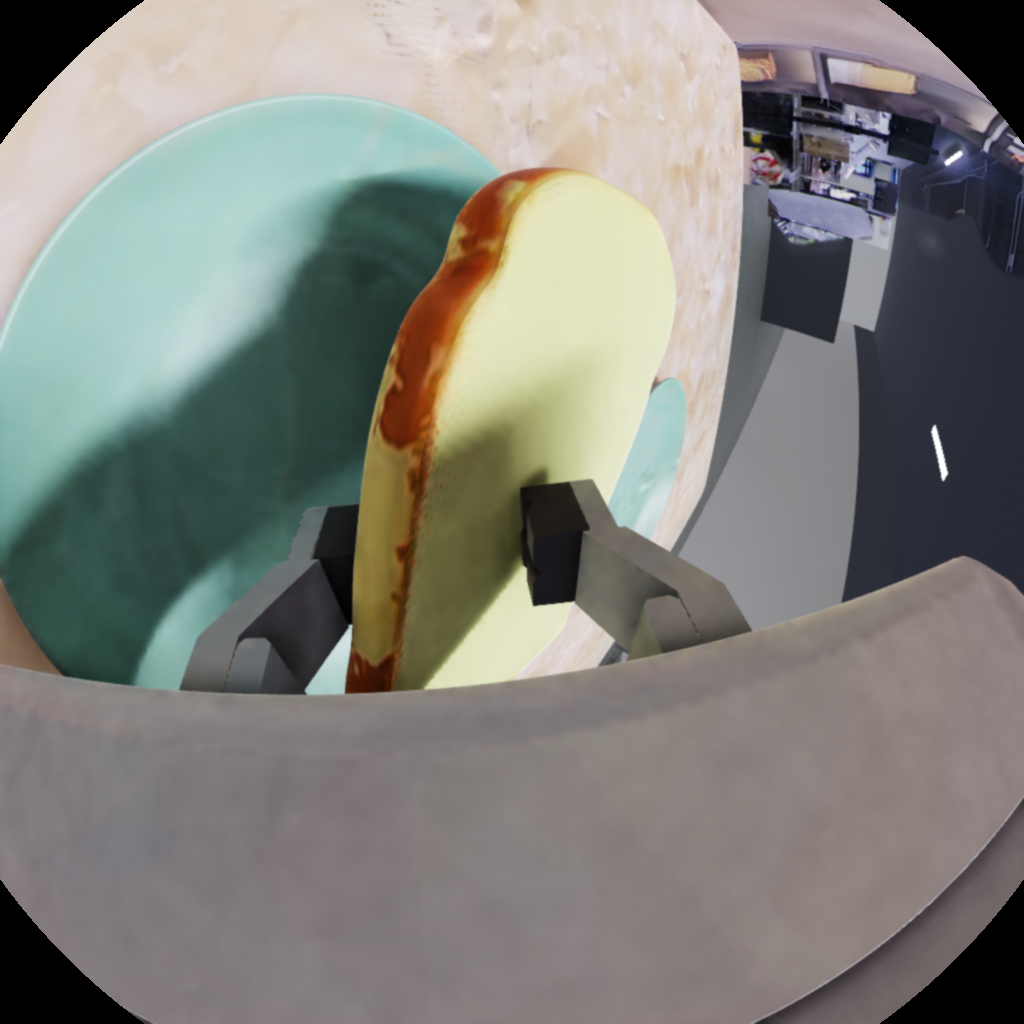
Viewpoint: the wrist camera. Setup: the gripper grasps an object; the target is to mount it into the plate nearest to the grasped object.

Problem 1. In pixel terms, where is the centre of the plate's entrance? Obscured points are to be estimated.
(372, 472)
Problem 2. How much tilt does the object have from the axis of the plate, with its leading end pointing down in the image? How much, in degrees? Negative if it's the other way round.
1
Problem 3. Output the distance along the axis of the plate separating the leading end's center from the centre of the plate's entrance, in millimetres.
26.5 mm
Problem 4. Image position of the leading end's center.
(523, 478)
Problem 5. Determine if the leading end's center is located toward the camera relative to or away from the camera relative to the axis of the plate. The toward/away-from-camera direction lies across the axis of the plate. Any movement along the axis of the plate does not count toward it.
away
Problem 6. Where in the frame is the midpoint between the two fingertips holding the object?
(451, 516)
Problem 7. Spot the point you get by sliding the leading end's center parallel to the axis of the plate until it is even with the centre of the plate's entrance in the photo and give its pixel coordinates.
(448, 448)
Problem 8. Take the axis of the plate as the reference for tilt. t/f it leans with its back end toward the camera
false
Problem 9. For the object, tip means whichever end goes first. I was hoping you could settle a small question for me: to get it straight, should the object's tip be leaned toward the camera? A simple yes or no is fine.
No
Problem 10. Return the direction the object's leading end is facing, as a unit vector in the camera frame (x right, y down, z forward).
[-0.82, -0.36, 0.44]
